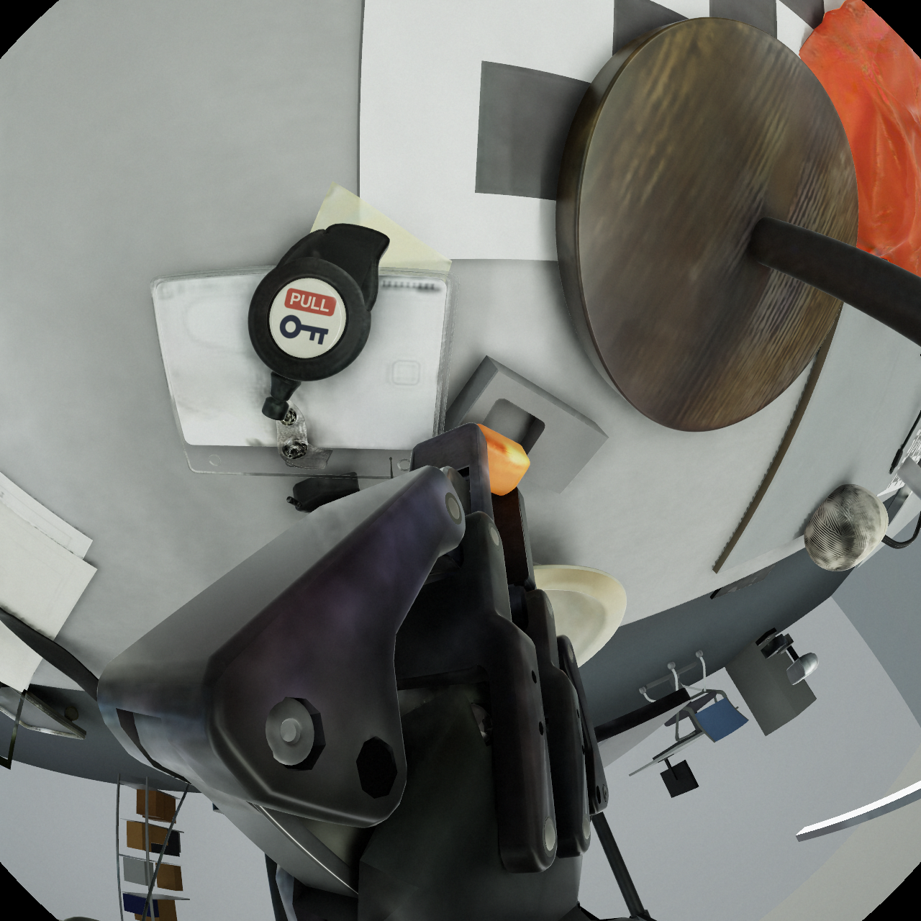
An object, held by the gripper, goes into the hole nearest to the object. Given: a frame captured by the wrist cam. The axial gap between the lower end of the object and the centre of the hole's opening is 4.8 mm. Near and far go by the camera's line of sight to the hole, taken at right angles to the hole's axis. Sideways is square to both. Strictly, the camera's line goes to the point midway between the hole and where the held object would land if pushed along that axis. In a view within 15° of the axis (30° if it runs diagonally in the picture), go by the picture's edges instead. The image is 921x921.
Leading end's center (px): (487, 450)
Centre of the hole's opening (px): (511, 431)
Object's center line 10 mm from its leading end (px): (496, 468)
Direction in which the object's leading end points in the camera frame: [-0.25, -0.59, 0.77]
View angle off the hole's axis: 40°
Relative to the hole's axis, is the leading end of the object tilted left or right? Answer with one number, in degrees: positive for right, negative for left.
0
